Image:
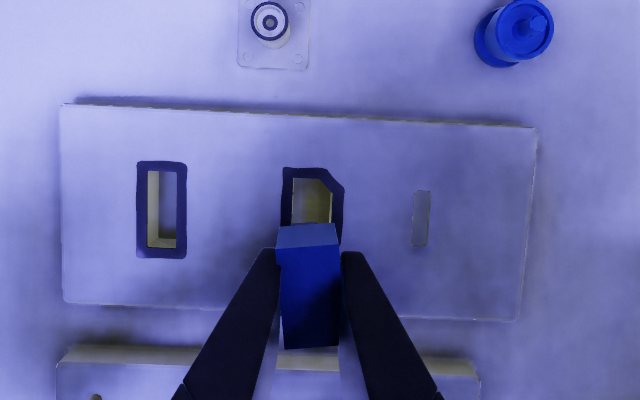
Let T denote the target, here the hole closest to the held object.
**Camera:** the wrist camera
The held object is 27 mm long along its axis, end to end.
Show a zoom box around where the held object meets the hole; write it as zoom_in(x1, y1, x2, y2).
zoom_in(190, 80, 450, 340)
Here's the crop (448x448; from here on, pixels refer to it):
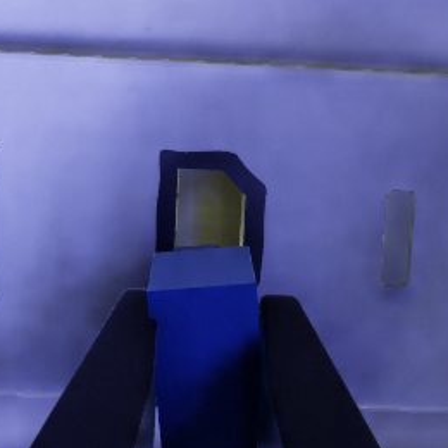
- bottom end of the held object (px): (206, 301)
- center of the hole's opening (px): (209, 233)
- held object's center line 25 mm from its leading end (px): (208, 370)
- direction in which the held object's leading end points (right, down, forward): [-0.03, -0.21, 0.98]
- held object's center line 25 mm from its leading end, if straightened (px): (207, 357)
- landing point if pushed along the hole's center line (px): (206, 292)
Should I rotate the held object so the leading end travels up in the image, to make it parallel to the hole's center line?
no
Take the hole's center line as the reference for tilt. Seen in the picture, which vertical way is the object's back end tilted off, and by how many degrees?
Down, 4°
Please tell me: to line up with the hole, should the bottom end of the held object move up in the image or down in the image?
up
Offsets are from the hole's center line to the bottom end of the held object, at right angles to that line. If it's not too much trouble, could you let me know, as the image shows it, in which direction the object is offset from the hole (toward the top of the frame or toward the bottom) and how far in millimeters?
Toward the bottom of the frame, 9 mm
